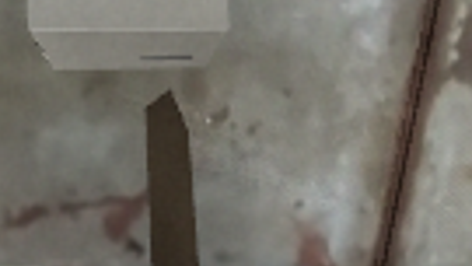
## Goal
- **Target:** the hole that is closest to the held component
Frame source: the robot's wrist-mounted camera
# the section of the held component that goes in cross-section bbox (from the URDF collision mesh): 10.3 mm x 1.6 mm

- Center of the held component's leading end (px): [166, 89]
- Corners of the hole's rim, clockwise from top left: [140, 55], [194, 55], [192, 59], [140, 60]
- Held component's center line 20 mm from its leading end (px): [170, 175]
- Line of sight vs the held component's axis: 79.8°
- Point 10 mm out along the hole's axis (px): [168, 99]
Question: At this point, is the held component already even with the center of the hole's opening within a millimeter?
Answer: No
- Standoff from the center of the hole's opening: 8.2 mm
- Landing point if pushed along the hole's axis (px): [164, 53]
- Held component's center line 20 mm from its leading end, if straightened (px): [169, 175]
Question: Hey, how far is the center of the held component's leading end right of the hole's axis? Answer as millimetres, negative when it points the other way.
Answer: -0.5
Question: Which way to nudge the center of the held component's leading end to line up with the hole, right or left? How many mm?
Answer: 0.5 mm right
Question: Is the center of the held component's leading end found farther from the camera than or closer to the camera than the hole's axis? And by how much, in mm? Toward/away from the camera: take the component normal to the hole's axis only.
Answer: Can't tell exactly from this view: somewhere between 12.0 mm closer and 2.0 mm farther. I'd look again from closer, or from another side.
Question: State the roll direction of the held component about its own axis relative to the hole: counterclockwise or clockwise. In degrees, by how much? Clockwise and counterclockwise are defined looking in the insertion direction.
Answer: Unclear from this view: somewhere between 39.0° clockwise and 2.0° clockwise. A closer look or another angle would help.
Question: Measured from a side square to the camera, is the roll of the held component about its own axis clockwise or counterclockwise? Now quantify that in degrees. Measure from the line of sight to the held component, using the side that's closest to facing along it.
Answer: Can't tell exactly from this view: probably between 51.0° clockwise and 14.0° clockwise. I'd look again from closer, or from another side.
